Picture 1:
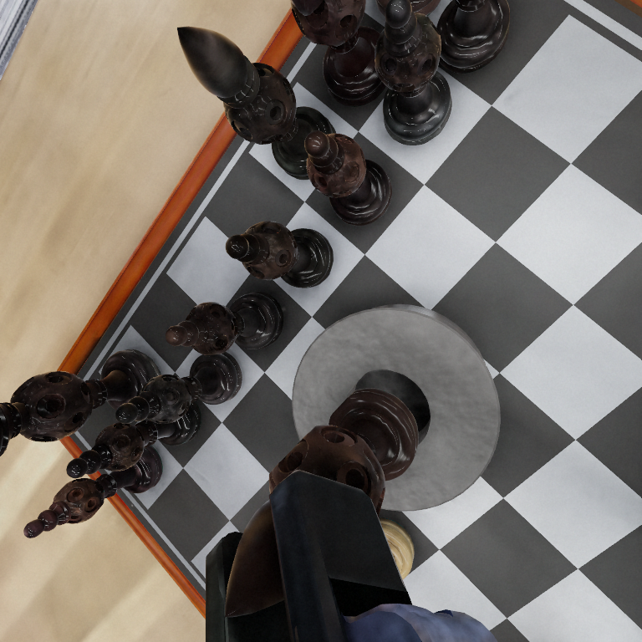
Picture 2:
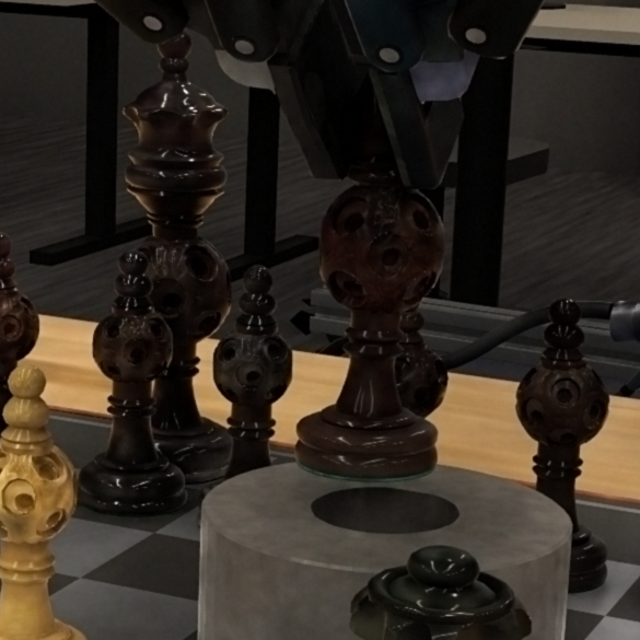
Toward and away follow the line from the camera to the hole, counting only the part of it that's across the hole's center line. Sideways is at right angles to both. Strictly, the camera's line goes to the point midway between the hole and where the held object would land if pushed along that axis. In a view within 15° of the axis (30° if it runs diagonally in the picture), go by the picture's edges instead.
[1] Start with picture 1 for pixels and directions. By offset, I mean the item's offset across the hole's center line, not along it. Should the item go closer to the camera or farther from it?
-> Closer

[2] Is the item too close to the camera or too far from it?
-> Too far

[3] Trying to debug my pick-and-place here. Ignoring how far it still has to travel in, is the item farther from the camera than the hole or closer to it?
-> Farther

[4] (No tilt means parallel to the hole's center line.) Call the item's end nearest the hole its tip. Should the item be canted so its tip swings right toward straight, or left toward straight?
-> Left

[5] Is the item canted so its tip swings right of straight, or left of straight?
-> Right
